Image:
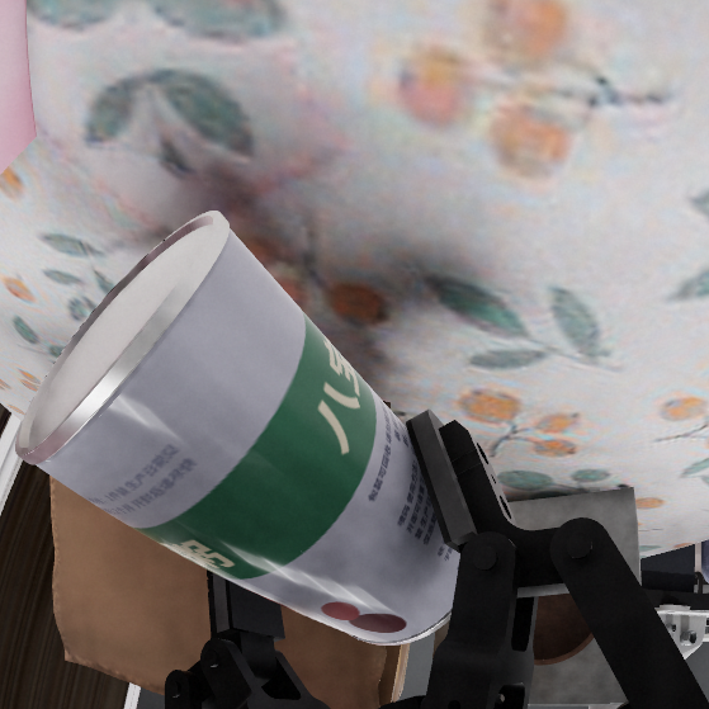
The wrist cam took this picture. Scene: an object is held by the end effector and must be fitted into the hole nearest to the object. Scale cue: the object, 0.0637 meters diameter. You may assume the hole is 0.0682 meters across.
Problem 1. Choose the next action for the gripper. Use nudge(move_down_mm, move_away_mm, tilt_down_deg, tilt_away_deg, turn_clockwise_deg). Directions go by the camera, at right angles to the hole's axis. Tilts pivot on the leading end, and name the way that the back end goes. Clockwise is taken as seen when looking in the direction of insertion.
nudge(-10.9, -18.4, 5, -6, 0)
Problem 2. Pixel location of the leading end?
[398, 555]
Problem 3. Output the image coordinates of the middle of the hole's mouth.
[542, 601]
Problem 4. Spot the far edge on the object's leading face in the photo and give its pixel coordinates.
[341, 522]
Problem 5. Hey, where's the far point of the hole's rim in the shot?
[493, 577]
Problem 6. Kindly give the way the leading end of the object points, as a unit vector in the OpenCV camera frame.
[0.51, 0.60, 0.62]
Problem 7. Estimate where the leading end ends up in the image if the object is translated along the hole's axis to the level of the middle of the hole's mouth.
[506, 604]
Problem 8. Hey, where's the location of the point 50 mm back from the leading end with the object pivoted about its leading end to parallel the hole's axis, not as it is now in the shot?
[307, 509]
